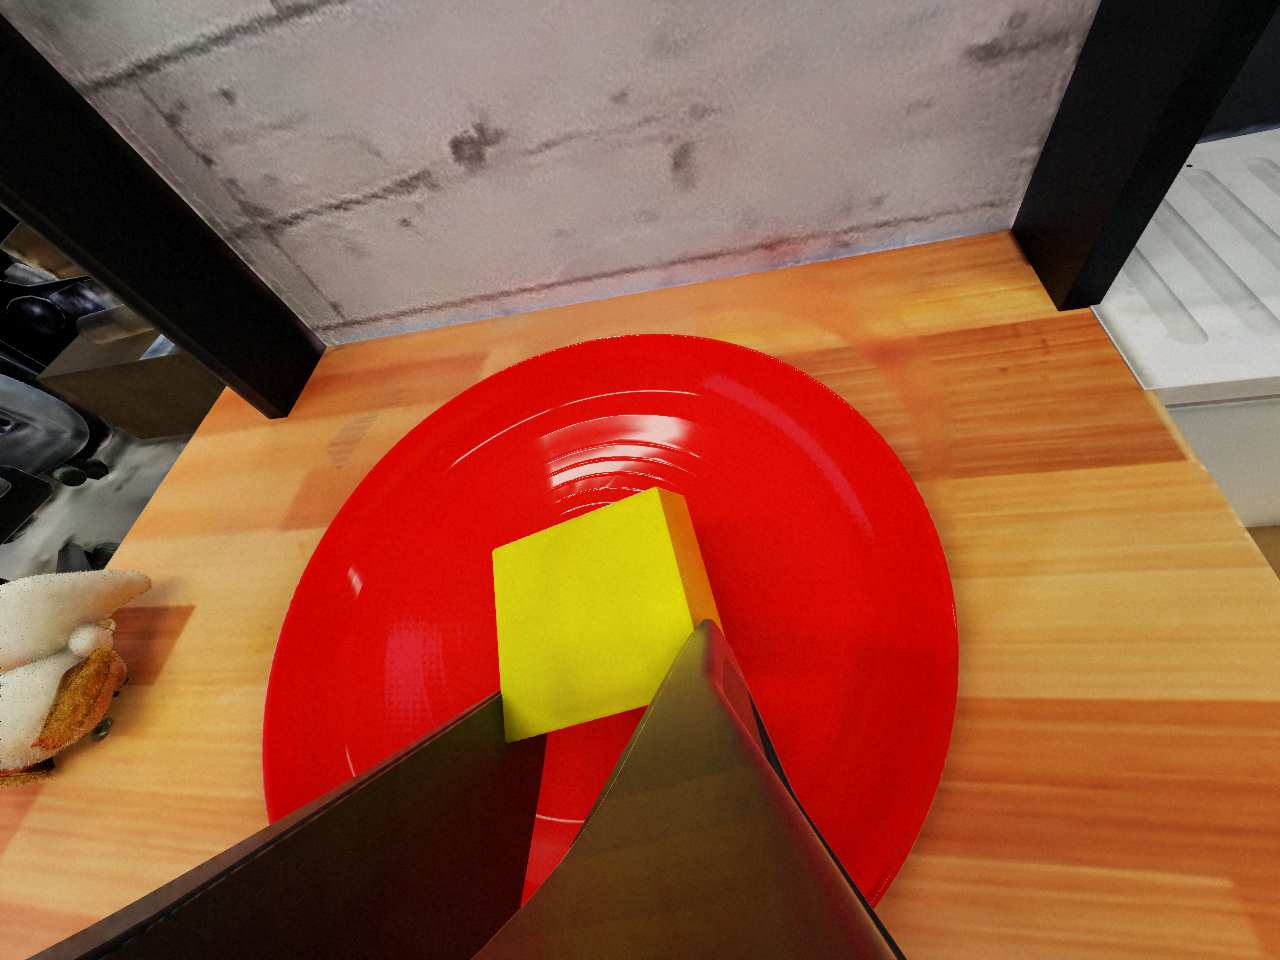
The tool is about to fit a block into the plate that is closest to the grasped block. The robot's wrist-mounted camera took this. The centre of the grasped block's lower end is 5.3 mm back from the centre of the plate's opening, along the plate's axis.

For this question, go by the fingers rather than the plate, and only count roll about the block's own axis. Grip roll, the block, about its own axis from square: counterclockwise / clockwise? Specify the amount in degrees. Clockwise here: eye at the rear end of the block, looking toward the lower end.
clockwise, 0.7 degrees

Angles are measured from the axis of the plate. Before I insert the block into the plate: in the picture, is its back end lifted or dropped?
Dropped

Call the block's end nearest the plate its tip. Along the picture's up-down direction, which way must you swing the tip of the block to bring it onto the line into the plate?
Downward

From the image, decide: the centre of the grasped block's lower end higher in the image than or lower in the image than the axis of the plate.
lower

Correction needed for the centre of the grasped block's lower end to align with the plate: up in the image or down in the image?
up

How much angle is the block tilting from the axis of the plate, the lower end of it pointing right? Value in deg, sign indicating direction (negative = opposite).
+8.4

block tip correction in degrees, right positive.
-8.4
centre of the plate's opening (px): (572, 570)
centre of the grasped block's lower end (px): (628, 592)
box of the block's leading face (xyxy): [548, 495, 729, 698]
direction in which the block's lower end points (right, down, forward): [0.38, 0.40, 0.84]
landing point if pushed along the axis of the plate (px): (634, 600)
